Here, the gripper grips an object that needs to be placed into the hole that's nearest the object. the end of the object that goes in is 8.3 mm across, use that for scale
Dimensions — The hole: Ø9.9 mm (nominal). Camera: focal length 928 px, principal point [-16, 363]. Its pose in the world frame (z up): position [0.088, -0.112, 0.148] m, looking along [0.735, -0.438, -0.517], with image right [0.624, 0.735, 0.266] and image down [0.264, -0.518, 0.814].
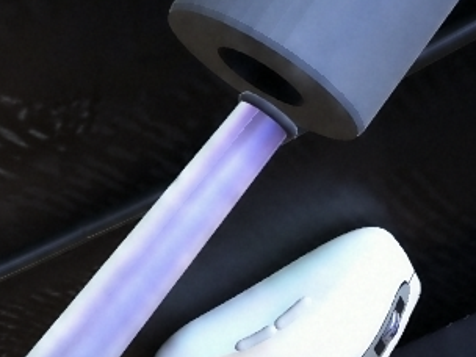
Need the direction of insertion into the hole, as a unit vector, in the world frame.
[0.00, 0.91, -0.42]

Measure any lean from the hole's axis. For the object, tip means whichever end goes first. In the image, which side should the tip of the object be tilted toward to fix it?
Left

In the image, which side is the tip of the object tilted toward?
Right

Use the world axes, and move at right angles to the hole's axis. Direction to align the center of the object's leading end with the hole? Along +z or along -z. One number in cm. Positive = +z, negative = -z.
-0.7

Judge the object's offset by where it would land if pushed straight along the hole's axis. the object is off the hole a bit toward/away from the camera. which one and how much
toward, 9 mm

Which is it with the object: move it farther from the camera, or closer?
Move it farther from the camera, 9 mm.

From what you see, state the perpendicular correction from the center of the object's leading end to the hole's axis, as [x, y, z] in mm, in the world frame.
[5.7, -3.2, -6.8]

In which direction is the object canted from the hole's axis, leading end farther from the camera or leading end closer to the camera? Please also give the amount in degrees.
1° closer

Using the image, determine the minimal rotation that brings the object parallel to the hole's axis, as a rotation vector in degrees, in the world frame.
[-4, 1, 1]

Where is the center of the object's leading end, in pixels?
[271, 111]

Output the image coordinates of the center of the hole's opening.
[260, 77]

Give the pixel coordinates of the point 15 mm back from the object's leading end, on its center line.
[161, 247]

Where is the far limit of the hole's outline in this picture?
[254, 86]

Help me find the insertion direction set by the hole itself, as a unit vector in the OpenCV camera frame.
[0.55, -0.81, -0.18]

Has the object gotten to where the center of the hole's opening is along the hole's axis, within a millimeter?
No

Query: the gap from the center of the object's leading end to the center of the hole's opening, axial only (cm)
0.4

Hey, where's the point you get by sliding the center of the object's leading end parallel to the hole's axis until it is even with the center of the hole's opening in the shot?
[298, 72]
